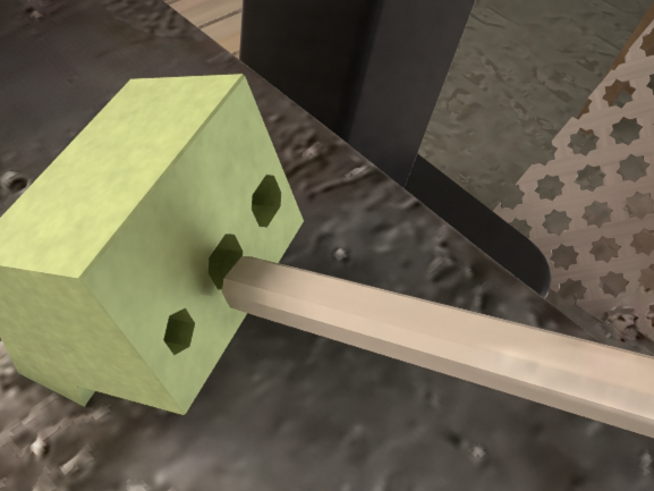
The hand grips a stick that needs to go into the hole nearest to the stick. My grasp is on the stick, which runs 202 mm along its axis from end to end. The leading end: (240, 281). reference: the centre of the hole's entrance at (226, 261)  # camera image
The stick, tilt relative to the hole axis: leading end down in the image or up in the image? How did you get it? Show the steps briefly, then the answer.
Leading end at (240, 281)
50 mm back along its center line: (475, 347)
If it were straight, that would be at (487, 316)
The difference has a component of 31.2 px down in the image
At about 6.13 px/mm, that's 31.2 / 6.13 = 5.1 mm
Its rear end leans asin(5.1 / 50) = 6° that way, so its leading end points up in the image
Answer: up
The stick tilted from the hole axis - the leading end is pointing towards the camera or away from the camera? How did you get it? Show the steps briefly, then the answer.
Leading end at (240, 281)
50 mm back along its center line: (475, 347)
If it were straight, that would be at (487, 316)
The difference has a component of 4.7 px towards the camera
At about 1.7 px/mm, that's 4.7 / 1.7 = 2.8 mm
Its rear end leans asin(2.8 / 50) = 3° that way, so its leading end points away from the camera
Answer: away
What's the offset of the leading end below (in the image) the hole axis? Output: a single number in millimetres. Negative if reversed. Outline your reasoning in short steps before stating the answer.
Leading end at (240, 281), hole at (226, 261)
Gap along the axis ≈ 6.5 mm
Pushed straight in, it lands at (214, 278)
Its miss has a component of 17.7 px down in the image
Scale that way ≈ 4.83 px/mm
Offset = 17.7 / 4.83 = 3.7 mm
Answer: 3.7
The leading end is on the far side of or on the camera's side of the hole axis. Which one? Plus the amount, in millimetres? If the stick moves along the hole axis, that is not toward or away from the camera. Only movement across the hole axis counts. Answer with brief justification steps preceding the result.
Leading end at (240, 281), hole at (226, 261)
Gap along the axis ≈ 6.5 mm
Pushed straight in, it lands at (214, 278)
Its miss has a component of 9.3 px towards the camera
Scale that way ≈ 2.92 px/mm
Offset = 9.3 / 2.92 = 3.2 mm
Answer: camera's side, 3.2 mm
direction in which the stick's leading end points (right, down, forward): [-0.80, -0.24, 0.55]
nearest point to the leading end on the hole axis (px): (251, 265)
